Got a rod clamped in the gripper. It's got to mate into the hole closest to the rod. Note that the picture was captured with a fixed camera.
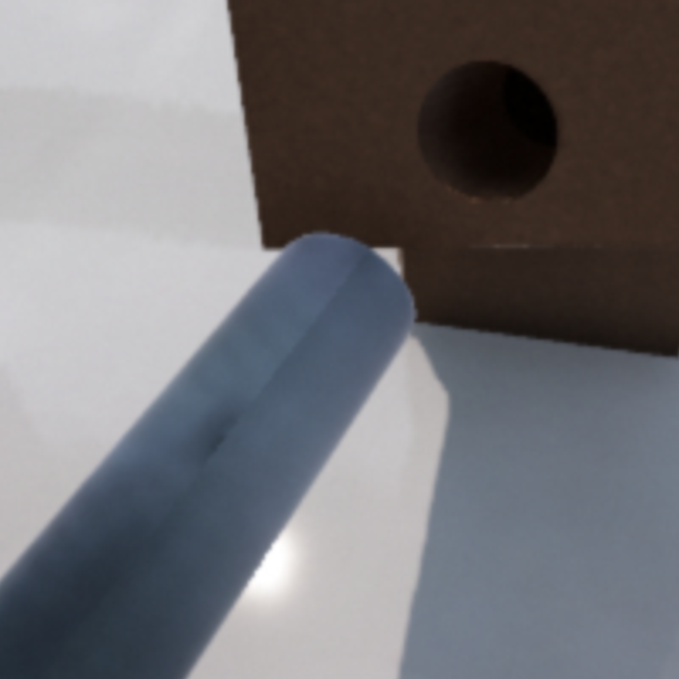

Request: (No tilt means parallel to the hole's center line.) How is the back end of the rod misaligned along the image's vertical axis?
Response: Tilted down

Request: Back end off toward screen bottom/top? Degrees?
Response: Toward screen bottom, 24°

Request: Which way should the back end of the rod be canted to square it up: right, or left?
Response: It should be canted right.

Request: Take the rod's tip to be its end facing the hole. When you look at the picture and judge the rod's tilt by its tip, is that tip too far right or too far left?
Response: The tip is too far right.

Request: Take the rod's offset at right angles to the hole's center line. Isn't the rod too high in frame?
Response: No

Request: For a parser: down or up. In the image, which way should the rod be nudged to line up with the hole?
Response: up

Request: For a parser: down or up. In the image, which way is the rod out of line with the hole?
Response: down

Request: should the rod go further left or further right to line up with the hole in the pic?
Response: further right
